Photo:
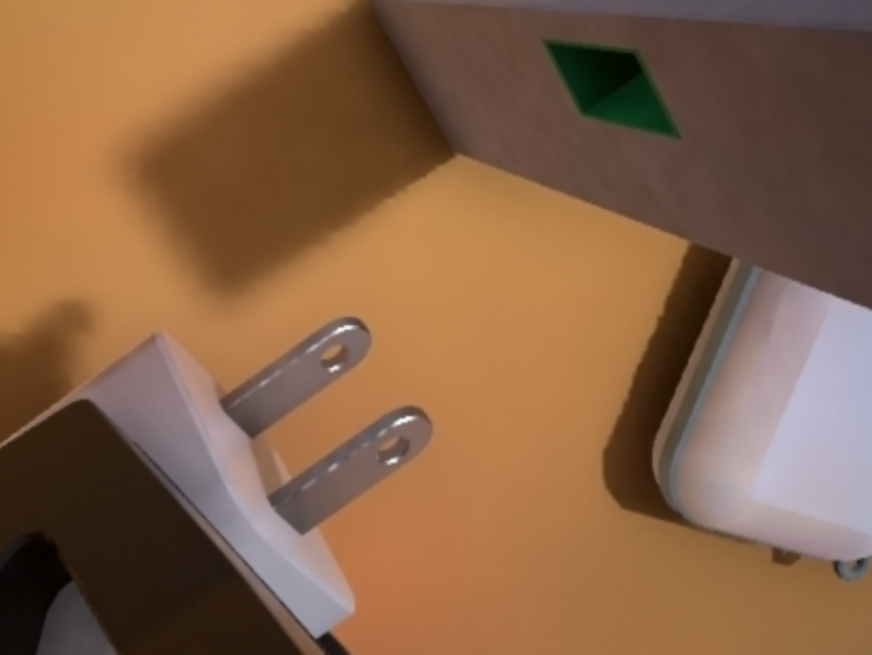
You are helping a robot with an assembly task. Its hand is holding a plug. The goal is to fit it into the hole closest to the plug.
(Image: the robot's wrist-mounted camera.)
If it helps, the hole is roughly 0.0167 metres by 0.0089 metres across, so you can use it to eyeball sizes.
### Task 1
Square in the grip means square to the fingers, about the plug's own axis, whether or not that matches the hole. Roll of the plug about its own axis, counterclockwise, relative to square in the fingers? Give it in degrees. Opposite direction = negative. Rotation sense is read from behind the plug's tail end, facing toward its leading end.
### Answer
-9.3

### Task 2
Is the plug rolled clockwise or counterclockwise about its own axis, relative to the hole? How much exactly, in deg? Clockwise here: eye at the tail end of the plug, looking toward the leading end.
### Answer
25.9° clockwise

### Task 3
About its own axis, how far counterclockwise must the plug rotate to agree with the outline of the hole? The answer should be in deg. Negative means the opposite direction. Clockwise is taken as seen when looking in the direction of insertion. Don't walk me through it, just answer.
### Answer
25.9

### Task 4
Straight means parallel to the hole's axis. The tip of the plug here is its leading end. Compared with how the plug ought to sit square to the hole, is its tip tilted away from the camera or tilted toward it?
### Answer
Toward it

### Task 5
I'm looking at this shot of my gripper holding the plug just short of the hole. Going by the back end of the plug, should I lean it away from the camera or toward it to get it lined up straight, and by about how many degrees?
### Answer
Toward the camera, 7.3°

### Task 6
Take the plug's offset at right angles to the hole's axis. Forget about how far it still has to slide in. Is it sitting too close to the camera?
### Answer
Yes

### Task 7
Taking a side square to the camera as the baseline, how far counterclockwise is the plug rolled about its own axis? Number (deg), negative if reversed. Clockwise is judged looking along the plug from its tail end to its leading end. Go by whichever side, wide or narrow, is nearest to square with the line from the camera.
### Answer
36.0

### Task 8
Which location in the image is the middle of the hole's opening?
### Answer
(607, 86)

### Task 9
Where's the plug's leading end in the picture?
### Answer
(396, 370)

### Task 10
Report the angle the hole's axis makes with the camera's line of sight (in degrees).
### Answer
67.6

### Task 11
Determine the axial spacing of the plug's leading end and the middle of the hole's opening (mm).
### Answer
33.6

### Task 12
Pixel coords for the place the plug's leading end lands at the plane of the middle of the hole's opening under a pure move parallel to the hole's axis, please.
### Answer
(677, 173)

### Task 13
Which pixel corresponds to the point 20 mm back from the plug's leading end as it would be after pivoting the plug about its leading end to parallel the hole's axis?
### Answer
(223, 491)

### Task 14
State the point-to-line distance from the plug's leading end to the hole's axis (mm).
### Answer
10.9
